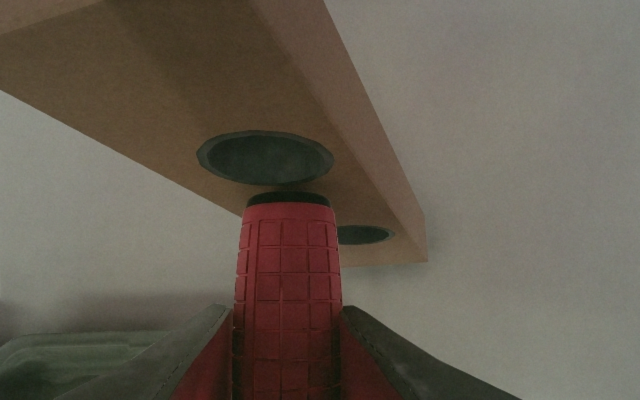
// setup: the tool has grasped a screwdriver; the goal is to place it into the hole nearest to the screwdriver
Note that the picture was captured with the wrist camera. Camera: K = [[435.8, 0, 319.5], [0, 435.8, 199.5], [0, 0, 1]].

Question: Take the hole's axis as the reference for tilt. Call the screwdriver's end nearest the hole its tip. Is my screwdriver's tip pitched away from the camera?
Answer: No.
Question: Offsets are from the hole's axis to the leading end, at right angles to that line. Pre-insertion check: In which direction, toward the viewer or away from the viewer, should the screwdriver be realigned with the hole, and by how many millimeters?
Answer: Toward the viewer, 10.1 mm
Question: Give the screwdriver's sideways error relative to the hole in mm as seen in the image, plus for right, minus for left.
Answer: +4.7 mm
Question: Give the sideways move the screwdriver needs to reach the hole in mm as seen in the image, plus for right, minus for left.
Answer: -4.7 mm
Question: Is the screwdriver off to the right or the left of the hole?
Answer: It's off to the right.
